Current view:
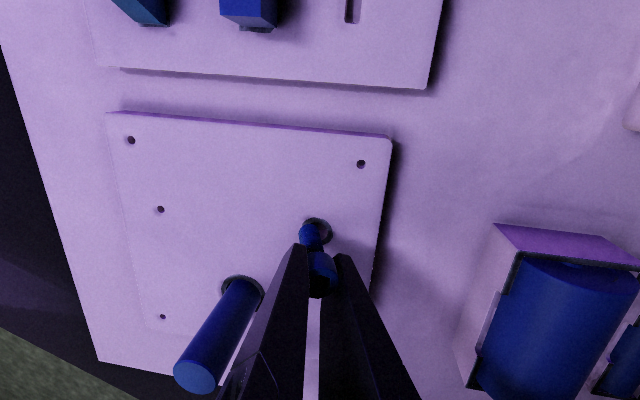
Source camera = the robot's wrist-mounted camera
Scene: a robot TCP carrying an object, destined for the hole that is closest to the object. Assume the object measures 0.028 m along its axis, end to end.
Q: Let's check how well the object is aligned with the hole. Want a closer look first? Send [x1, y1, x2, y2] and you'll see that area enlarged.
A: [250, 190, 350, 290]
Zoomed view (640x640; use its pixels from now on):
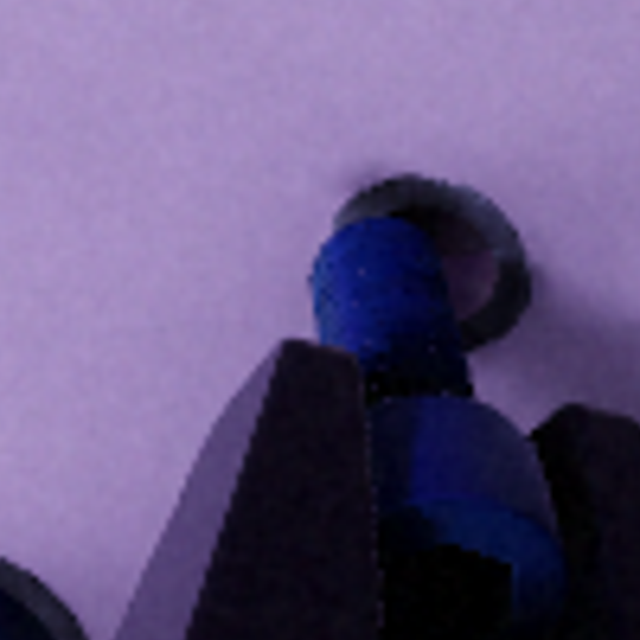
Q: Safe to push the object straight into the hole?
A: Not yet. Swing the object's back end 18 degrees to the left, pivoting on its leading end. Shift the object 3 mm to the right and 1 mm away from the viewer. Then slide it straight in.
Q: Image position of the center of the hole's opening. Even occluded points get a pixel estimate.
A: (426, 269)
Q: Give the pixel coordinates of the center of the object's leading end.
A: (375, 267)
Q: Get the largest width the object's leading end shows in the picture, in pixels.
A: 133 px
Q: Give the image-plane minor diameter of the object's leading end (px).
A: 109 px
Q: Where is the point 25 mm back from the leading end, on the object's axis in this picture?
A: (431, 554)
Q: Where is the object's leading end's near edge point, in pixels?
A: (395, 212)
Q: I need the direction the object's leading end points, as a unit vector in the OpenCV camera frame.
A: [-0.15, -0.46, 0.88]
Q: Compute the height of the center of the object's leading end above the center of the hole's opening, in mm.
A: 3 mm
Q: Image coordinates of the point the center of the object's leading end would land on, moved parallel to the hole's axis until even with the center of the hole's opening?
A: (384, 243)
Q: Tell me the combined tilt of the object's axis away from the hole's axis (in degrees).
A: 18 degrees
